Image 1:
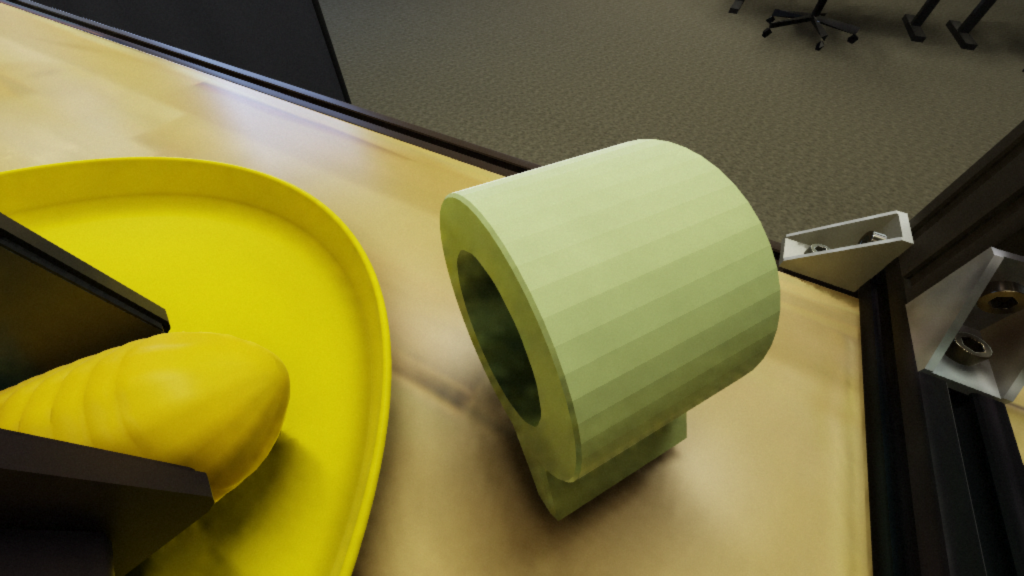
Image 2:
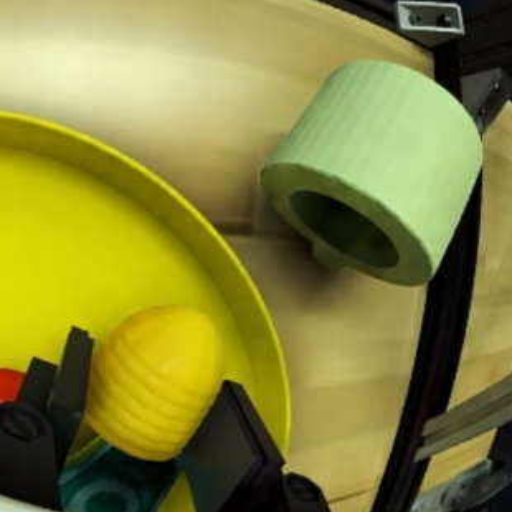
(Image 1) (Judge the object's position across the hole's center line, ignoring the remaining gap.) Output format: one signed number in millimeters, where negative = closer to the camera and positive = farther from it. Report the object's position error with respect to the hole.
18
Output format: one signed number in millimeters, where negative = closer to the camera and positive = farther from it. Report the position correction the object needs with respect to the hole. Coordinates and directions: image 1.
-18
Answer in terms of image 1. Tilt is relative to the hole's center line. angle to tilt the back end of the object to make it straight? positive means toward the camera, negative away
+7°
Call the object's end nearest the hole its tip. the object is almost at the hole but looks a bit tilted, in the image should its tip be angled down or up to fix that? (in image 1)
its tip should be angled down.
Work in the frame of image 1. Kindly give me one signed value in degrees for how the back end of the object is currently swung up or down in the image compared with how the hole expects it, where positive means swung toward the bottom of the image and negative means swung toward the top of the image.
+7°
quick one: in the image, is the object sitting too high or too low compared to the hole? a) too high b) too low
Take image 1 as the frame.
a
